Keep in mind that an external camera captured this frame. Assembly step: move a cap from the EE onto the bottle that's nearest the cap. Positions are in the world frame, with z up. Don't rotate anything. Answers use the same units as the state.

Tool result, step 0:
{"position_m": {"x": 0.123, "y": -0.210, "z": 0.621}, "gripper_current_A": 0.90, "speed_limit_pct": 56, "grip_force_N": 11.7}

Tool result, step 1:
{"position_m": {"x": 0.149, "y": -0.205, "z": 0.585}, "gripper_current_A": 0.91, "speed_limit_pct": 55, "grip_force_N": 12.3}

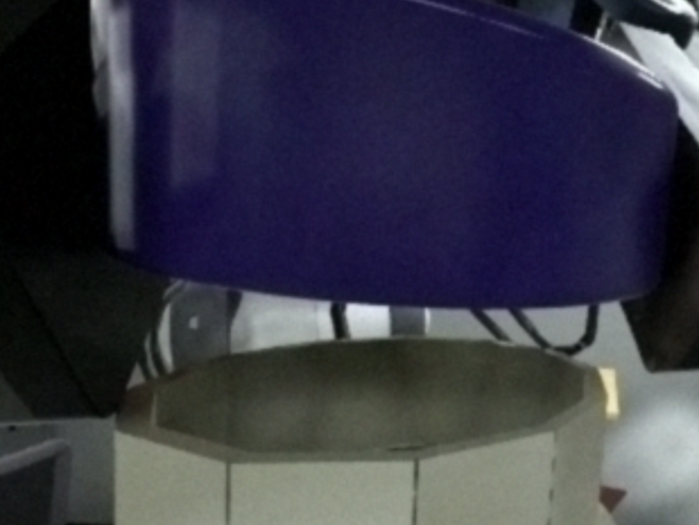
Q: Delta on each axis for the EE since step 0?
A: {"x": 0.026, "y": 0.005, "z": -0.036}

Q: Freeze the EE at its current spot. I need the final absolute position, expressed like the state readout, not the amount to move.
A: {"x": 0.149, "y": -0.205, "z": 0.585}
